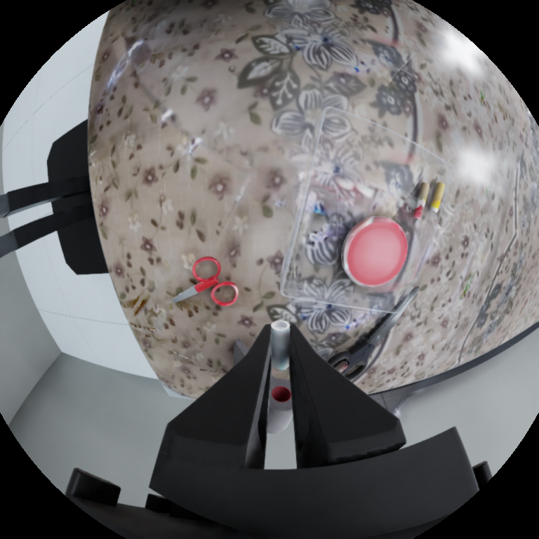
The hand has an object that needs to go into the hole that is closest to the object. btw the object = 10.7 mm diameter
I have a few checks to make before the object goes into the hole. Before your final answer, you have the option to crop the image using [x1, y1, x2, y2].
[210, 290, 340, 420]
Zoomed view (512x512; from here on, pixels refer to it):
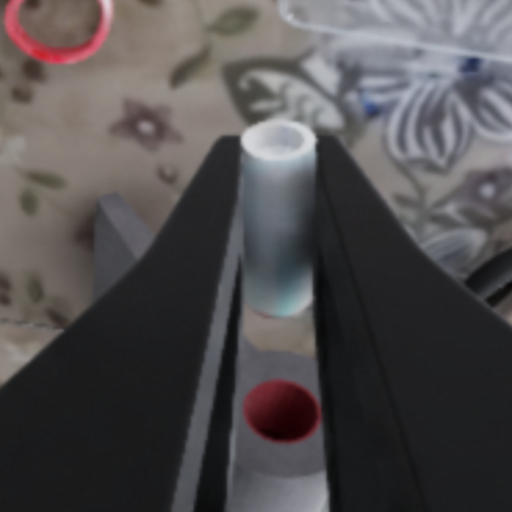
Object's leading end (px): (277, 296)
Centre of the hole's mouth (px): (282, 411)
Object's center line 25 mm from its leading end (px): (278, 160)
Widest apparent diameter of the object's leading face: 75 px
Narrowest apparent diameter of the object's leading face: 51 px
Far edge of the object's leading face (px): (285, 271)
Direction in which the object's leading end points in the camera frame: [0.02, 0.94, 0.33]

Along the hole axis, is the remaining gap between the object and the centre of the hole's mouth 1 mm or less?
No
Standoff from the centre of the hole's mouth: 23.7 mm
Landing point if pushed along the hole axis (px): (253, 383)

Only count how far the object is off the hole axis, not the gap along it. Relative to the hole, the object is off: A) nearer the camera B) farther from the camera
B

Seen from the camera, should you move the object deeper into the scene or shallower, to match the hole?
Shallower

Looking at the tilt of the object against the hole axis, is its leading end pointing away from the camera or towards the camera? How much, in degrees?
Towards, 2.6°

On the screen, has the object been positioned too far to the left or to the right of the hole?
It has been positioned too far to the left.

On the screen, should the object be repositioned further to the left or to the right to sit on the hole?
It should be repositioned further to the right.
